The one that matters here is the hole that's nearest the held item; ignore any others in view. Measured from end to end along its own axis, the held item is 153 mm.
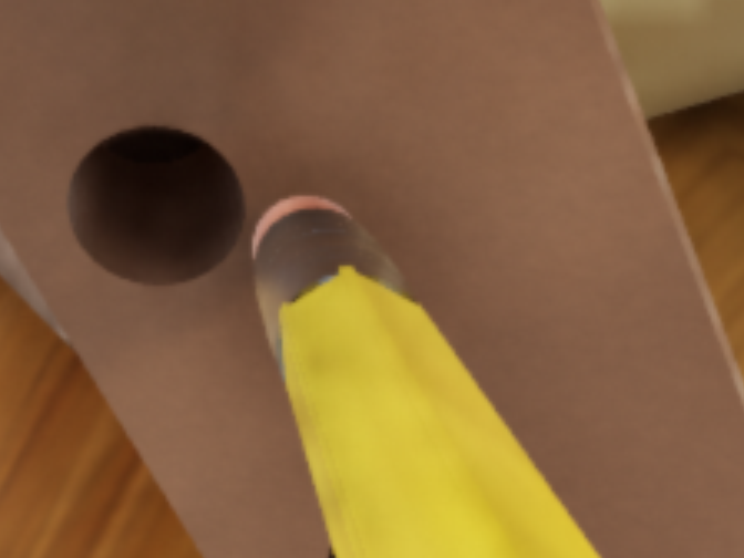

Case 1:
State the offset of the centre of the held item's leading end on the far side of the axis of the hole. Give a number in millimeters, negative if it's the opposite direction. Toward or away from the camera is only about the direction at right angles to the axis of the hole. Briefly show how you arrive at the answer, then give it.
Leading end at (305, 246), hole at (154, 208)
Gap along the axis ≈ 8.9 mm
Pushed straight in, it lands at (289, 181)
Its miss has a component of 10.8 px nearer to the camera
Scale that way ≈ 12.1 px/mm
Offset = 10.8 / 12.1 = 0.9 mm
Answer: -0.9
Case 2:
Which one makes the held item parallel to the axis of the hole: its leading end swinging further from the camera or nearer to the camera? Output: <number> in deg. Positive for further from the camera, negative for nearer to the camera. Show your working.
If it were straight, the held item would be seen about 32° from end-on
It's seen about 16° from end-on
Its rear end leans 32 - 16 = 16° nearer to the camera, so its leading end points further from the camera
Answer: -16
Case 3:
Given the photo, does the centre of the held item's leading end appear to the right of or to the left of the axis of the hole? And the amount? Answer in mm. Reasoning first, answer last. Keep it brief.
Leading end at (305, 246), hole at (154, 208)
Gap along the axis ≈ 8.9 mm
Pushed straight in, it lands at (289, 181)
Its miss has a component of 136.9 px to the right
Scale that way ≈ 14.4 px/mm
Offset = 136.9 / 14.4 = 9.5 mm
Answer: 9.5 mm right
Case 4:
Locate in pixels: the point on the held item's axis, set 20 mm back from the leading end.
(357, 356)
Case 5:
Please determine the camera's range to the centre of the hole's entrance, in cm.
8.4 cm
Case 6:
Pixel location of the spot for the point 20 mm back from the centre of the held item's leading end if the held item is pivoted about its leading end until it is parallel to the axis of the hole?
(361, 460)
